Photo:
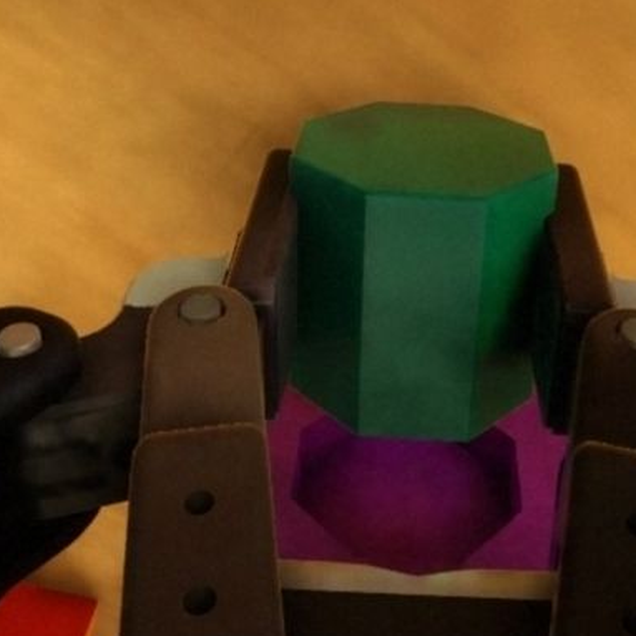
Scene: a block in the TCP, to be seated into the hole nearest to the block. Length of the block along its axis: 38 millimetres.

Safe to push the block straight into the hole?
No. Swing the block's rear end 5° closer to the camera, pivoting on its leading end. Then guide it straight in.

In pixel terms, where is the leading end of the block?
(413, 365)

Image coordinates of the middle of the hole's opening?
(408, 467)

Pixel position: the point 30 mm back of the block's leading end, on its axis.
(423, 192)

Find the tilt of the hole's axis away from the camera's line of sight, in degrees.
45°

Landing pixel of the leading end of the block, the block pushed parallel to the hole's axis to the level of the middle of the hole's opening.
(406, 465)
